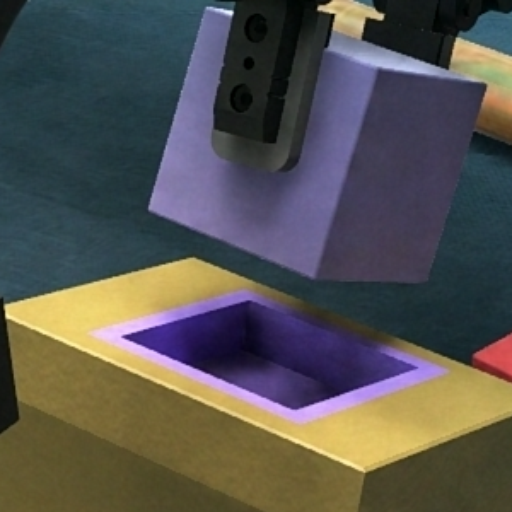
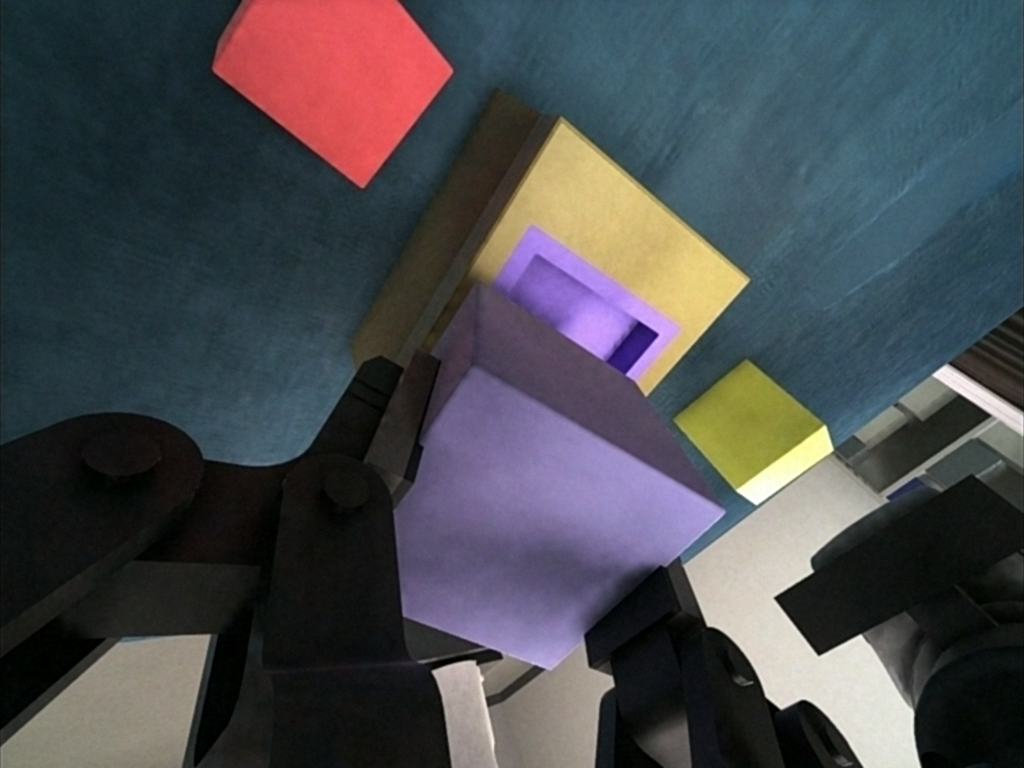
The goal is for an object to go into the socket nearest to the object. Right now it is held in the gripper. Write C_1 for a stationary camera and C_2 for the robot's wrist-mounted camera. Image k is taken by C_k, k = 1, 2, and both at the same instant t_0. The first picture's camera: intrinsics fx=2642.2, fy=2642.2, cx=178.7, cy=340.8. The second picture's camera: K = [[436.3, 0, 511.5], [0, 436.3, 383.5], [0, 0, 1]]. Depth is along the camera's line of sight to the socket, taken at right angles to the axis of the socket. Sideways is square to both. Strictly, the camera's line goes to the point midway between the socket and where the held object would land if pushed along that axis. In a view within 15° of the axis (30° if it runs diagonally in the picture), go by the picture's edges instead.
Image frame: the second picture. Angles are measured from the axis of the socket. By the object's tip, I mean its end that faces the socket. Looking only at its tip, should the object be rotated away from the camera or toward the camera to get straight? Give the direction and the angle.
Toward the camera, 9°
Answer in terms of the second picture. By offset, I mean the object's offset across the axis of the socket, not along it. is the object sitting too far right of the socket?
no
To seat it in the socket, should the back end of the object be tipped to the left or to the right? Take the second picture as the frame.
right
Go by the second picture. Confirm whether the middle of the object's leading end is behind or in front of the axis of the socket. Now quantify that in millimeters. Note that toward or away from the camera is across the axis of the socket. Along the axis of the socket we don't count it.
in front, 6.7 mm
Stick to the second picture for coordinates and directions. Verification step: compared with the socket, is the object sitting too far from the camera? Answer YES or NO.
NO
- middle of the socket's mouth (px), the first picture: (270, 352)
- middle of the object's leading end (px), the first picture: (288, 247)
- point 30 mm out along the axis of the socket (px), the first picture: (292, 231)
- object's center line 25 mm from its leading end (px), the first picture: (318, 147)
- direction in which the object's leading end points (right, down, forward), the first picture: [-0.27, 0.94, 0.20]
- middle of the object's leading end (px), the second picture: (507, 406)
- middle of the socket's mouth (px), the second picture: (552, 363)
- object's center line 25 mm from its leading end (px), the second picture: (512, 461)
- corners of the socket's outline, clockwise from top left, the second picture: (535, 252), (660, 334), (565, 445), (442, 392)
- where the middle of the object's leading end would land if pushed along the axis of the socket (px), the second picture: (495, 368)
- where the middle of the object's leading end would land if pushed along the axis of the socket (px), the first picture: (274, 326)
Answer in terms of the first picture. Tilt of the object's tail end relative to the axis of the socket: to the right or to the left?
right
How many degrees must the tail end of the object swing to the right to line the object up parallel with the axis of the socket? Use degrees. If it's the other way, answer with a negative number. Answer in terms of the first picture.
-7
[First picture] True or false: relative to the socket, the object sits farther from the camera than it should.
True
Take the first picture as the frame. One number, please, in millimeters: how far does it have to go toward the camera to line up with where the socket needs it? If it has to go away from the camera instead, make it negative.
+18.6 mm
